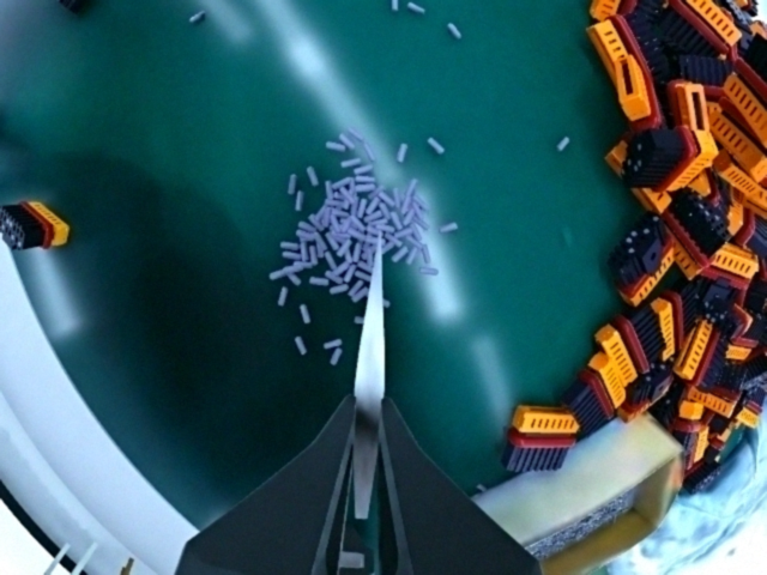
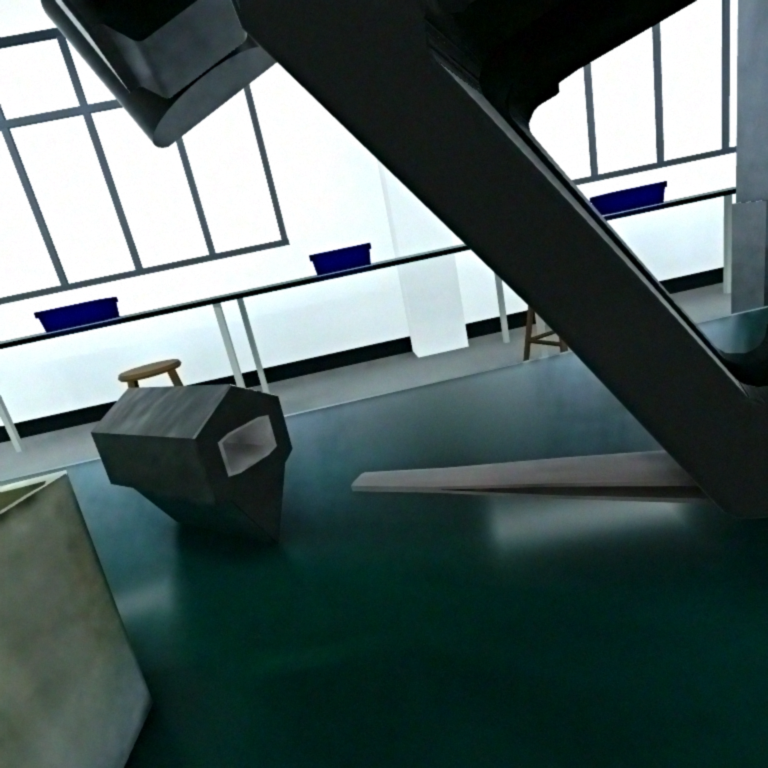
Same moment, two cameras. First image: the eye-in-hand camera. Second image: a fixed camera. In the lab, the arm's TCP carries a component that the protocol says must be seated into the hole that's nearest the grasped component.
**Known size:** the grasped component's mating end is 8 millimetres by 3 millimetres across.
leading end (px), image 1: [361, 517]
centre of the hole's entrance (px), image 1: [348, 559]
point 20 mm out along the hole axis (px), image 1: [351, 538]
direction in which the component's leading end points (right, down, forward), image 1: [-0.07, 0.95, 0.30]
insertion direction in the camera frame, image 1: [-0.13, 0.97, 0.21]
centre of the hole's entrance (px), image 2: [249, 444]
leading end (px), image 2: [358, 481]
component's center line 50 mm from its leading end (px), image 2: [664, 475]
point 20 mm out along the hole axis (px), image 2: [315, 448]
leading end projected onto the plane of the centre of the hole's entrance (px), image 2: [243, 469]
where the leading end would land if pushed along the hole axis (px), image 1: [355, 553]
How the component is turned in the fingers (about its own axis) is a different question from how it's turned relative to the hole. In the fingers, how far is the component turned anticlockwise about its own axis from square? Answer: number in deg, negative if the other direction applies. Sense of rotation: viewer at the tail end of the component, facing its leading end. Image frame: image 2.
+1
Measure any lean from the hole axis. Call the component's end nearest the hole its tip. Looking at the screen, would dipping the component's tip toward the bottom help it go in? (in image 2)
No
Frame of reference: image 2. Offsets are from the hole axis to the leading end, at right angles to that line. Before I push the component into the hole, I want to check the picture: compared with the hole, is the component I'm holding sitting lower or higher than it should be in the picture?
lower
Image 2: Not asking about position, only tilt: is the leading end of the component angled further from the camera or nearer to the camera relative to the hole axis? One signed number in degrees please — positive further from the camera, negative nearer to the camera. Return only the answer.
0
